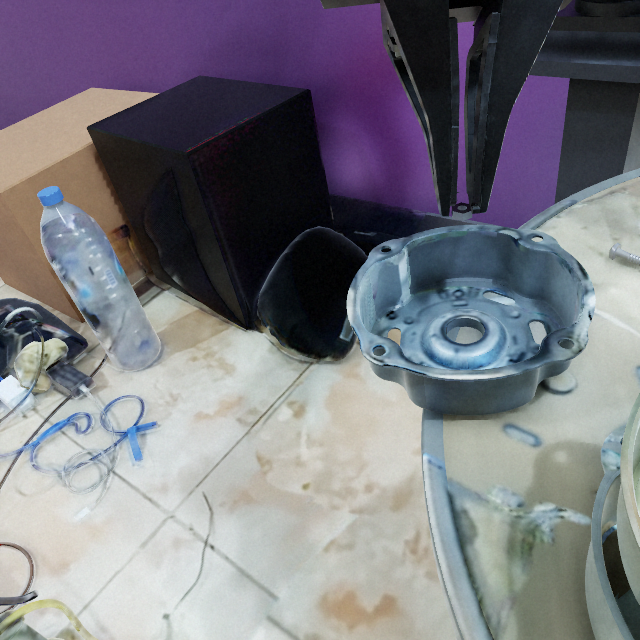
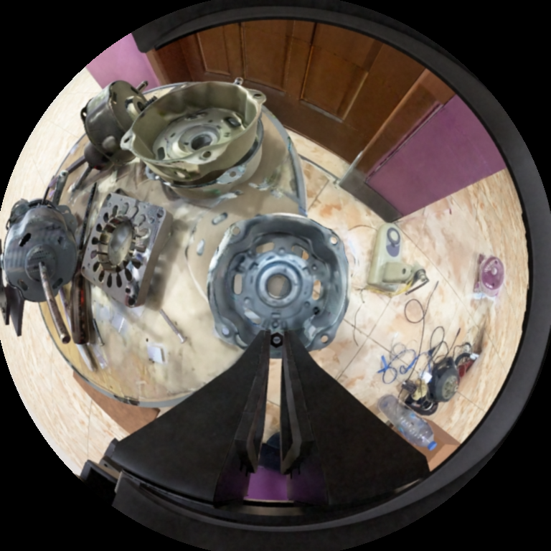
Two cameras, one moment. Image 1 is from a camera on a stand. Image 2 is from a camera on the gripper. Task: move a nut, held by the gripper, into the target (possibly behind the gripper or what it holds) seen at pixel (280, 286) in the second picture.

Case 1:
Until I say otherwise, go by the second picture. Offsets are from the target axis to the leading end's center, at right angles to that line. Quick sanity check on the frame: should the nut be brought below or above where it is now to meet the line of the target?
Above
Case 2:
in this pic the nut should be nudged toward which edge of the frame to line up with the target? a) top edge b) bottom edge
a
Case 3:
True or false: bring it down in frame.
False
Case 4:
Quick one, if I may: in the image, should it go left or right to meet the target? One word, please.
right
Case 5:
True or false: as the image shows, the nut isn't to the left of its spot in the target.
False
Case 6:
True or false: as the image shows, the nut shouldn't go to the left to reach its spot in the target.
True
